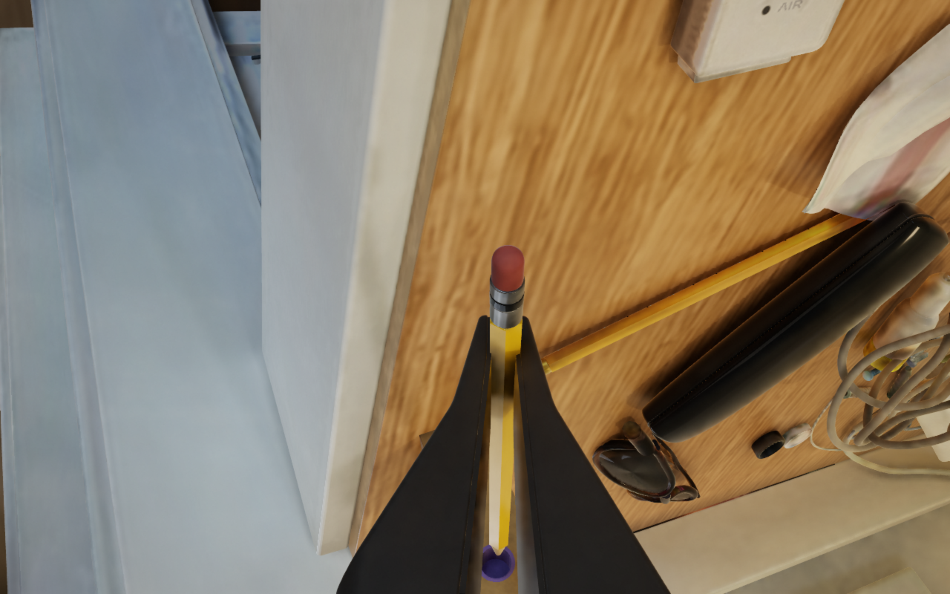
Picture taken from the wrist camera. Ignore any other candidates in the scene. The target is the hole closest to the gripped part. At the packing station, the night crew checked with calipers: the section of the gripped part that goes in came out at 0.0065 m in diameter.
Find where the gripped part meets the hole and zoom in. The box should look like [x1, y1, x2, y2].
[440, 484, 550, 594]
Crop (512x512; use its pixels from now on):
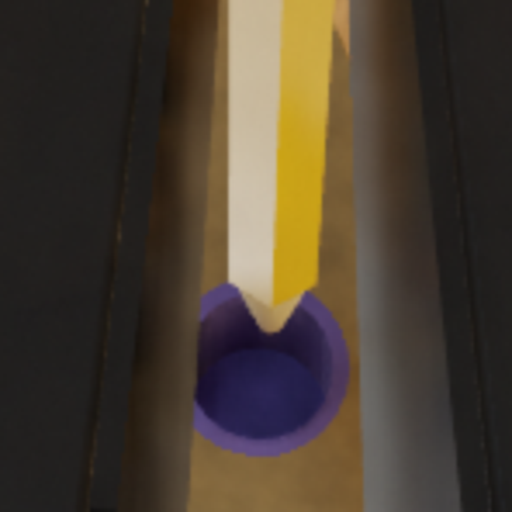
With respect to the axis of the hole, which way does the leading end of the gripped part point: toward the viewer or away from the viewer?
away
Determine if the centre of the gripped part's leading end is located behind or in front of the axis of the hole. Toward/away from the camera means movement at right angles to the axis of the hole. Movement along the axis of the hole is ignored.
in front
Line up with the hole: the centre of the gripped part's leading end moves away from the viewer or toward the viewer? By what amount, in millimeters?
2.4 mm away
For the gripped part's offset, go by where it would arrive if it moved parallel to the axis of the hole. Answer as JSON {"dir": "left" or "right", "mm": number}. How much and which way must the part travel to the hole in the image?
{"dir": "left", "mm": 0.8}
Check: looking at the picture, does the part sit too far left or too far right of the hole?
Too far right
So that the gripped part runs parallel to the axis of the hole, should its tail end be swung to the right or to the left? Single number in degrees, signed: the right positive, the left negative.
0
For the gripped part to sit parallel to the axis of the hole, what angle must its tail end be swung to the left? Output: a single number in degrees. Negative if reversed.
0
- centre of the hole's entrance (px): (259, 365)
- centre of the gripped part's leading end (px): (270, 319)
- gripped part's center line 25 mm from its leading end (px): (274, 212)
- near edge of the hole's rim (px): (257, 439)
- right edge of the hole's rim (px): (333, 367)
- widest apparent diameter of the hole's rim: 148 px
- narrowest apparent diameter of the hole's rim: 145 px
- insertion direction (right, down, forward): [0.01, 0.60, 0.80]
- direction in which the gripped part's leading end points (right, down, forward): [0.01, 0.58, 0.81]
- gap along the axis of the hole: 18.0 mm
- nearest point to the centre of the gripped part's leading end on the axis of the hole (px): (261, 289)
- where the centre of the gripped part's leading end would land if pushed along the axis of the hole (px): (268, 393)
